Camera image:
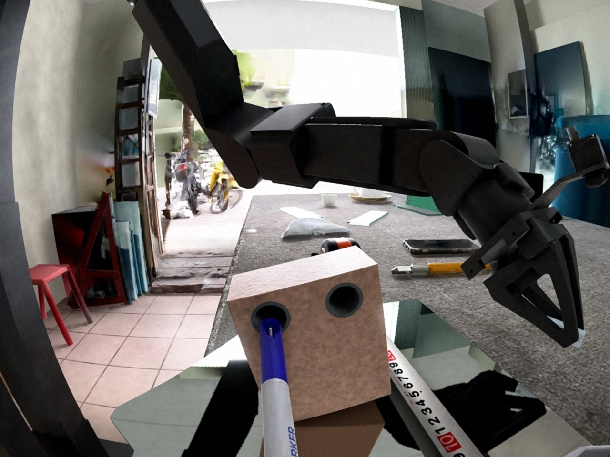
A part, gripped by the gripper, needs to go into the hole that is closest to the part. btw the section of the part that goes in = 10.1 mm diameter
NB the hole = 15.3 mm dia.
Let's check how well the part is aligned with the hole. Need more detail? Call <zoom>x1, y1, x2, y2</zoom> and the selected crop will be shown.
<zoom>220, 290, 330, 400</zoom>
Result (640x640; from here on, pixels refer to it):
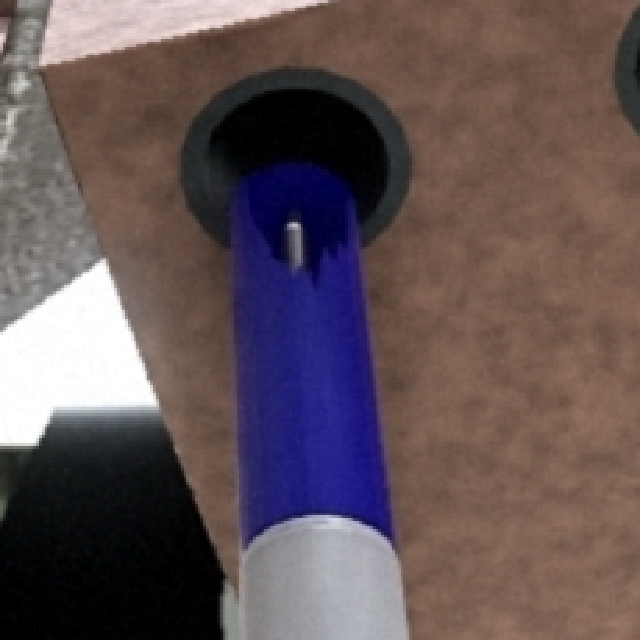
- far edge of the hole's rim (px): x=302, y=249
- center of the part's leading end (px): x=292, y=207
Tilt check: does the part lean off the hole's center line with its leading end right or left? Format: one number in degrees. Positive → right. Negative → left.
1
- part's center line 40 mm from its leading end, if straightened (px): x=321, y=517
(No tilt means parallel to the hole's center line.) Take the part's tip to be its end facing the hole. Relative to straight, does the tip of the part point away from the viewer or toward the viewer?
toward
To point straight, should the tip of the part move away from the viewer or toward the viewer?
away
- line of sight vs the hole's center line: 29°
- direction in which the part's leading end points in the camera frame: [-0.14, -0.34, 0.93]
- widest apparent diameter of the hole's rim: 188 px
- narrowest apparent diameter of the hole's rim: 161 px
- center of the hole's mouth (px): x=295, y=170
